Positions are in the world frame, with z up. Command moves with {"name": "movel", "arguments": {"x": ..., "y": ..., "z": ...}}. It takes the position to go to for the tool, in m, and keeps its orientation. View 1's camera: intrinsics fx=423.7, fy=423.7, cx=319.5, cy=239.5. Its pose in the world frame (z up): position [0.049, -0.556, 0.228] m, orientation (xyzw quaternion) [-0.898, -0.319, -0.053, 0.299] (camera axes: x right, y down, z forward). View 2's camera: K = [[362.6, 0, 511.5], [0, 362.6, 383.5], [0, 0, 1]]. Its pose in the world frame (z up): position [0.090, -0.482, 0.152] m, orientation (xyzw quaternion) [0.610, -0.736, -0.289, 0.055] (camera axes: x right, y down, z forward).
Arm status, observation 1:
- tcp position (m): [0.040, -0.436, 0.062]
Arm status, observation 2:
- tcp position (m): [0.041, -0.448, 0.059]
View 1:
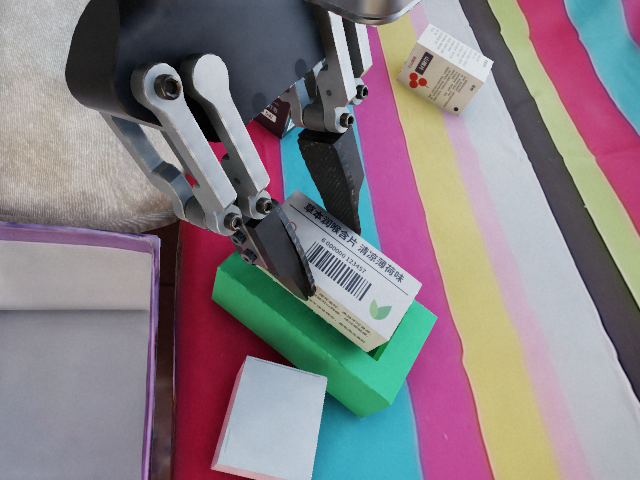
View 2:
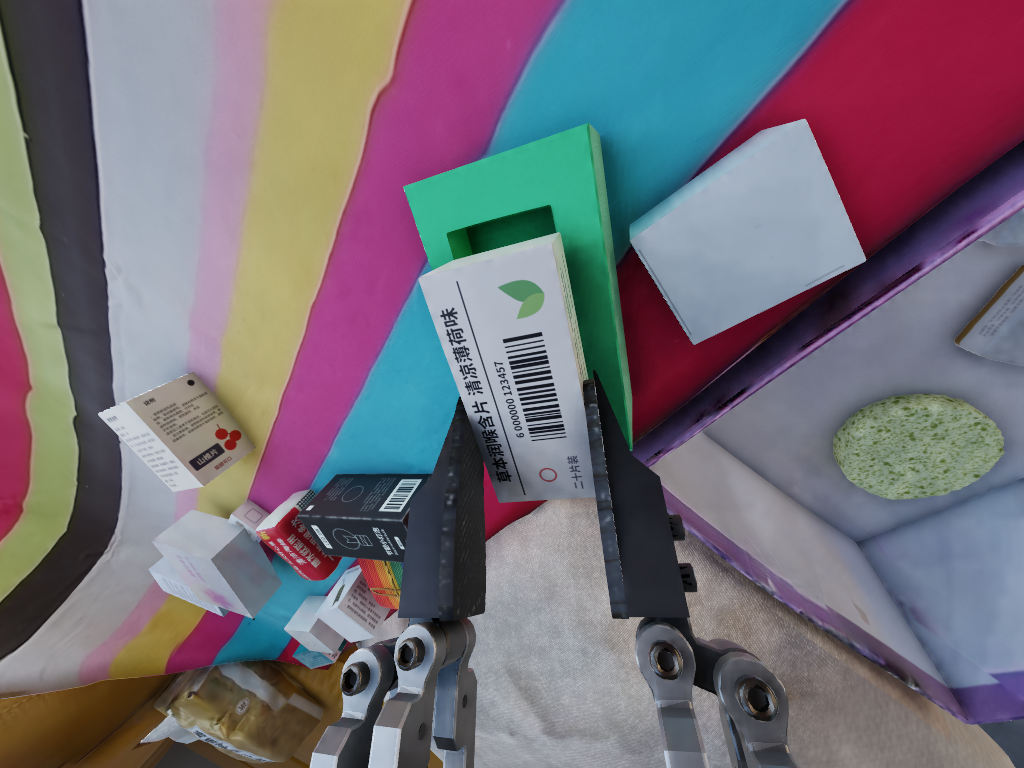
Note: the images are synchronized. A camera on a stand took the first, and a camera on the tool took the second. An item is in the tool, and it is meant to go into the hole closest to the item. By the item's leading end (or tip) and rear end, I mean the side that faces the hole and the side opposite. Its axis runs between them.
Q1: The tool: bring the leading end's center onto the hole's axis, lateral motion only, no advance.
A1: {"name": "movel", "arguments": {"x": 0.048, "y": -0.445, "z": 0.059}}

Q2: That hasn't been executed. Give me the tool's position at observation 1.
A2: [0.040, -0.436, 0.062]

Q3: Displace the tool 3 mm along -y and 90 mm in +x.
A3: {"name": "movel", "arguments": {"x": 0.131, "y": -0.451, "z": 0.059}}
